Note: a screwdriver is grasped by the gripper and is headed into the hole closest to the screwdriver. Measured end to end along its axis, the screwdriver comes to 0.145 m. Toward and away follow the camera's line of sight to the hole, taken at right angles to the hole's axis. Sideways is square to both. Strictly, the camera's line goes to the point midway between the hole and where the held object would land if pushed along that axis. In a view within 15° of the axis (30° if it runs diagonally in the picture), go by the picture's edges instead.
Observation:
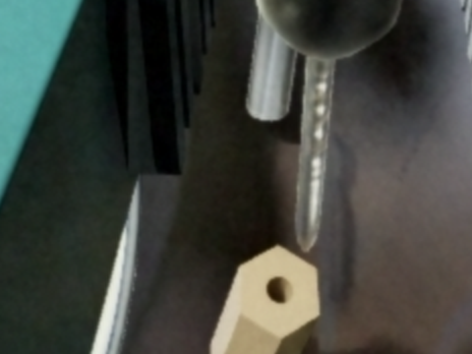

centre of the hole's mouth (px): (279, 290)
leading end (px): (305, 248)
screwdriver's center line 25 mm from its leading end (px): (314, 161)
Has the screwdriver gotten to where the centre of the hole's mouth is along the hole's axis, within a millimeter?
no
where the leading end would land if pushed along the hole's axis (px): (291, 279)
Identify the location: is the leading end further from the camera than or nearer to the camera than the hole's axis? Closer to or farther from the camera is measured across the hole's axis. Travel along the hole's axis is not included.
further
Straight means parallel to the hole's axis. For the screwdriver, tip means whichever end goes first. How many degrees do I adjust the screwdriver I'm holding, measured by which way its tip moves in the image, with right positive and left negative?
-9.9°
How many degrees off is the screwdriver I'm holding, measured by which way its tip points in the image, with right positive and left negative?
9.9°
